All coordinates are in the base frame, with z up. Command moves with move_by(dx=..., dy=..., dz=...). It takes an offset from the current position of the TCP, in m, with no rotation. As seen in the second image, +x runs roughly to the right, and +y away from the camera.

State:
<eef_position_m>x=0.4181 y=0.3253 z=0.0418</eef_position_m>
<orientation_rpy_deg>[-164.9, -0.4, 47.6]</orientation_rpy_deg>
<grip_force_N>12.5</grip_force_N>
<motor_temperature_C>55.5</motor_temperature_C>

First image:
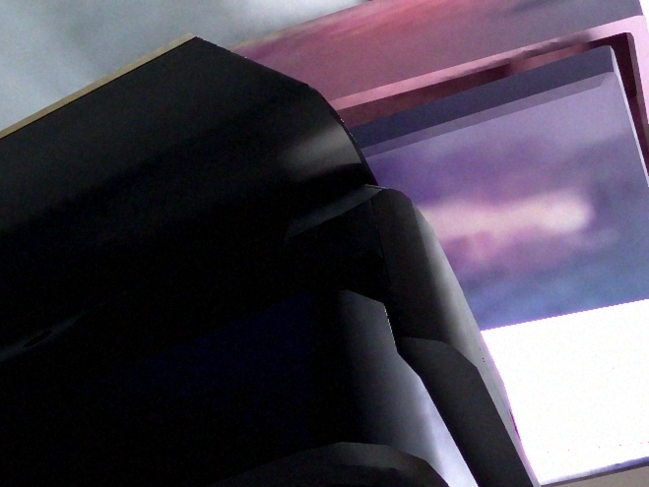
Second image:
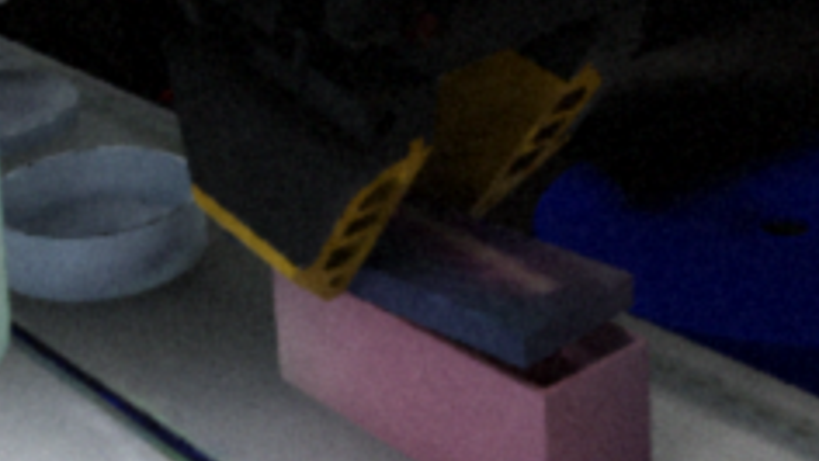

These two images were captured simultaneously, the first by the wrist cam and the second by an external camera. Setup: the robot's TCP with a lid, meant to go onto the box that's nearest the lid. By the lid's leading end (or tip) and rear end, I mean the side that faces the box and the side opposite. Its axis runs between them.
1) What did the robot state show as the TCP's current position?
x=0.4181 y=0.3253 z=0.0418

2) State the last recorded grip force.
12.5 N

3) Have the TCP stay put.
move_by(dx=0.0000, dy=0.0000, dz=0.0000)
